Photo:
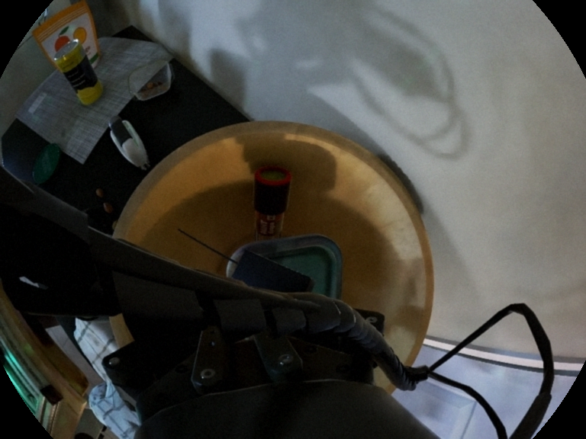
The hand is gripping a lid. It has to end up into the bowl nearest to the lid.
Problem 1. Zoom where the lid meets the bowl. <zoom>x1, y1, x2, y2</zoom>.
<zoom>180, 40, 530, 390</zoom>
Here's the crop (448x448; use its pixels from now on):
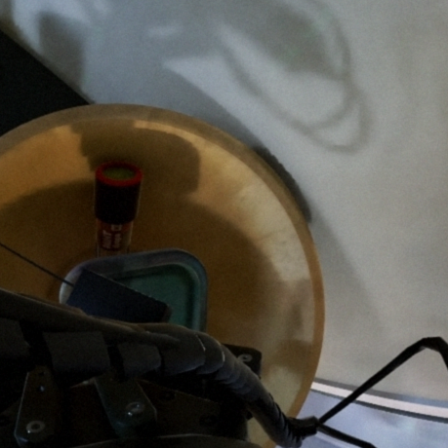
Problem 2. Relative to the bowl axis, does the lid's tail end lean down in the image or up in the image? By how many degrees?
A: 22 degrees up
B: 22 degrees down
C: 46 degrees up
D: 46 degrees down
B
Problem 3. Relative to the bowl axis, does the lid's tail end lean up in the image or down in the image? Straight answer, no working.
Down
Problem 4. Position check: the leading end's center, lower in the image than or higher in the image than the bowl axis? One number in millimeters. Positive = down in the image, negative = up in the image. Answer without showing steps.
0
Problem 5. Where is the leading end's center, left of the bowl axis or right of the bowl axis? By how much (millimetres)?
Left, 3 mm
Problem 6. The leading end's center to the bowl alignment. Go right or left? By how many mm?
Right, 3 mm
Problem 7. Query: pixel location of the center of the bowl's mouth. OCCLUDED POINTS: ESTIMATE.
(127, 316)
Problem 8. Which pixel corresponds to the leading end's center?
(137, 322)
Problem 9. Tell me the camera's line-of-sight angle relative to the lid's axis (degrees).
33 degrees
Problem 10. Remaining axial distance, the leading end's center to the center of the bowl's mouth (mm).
Hard to tell from nearly end-on: roughly 45 to 70 mm. A look from the side would settle it.
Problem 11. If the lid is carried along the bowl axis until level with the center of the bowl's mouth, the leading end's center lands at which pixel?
(123, 316)
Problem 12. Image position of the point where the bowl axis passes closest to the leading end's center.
(143, 322)
